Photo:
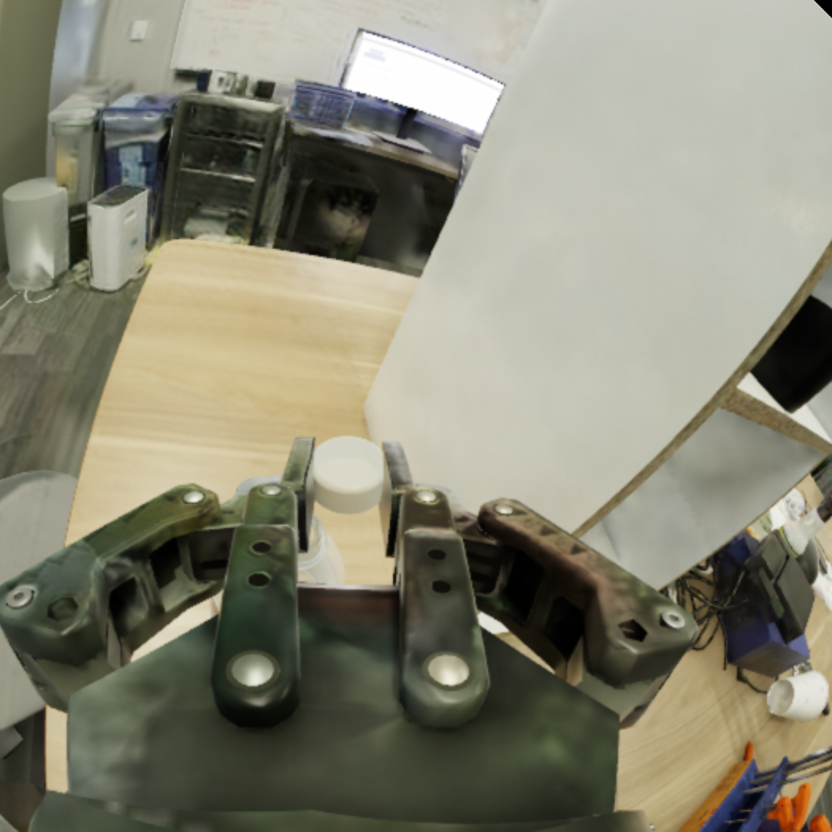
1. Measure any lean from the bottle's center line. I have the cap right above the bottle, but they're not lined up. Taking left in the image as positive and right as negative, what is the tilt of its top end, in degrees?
15°
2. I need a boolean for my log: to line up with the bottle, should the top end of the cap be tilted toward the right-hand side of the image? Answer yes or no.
yes
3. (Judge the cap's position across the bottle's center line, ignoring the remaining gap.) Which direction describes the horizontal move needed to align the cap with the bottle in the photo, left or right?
Left
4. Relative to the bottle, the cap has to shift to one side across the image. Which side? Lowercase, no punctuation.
left
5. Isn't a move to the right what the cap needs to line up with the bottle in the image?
No
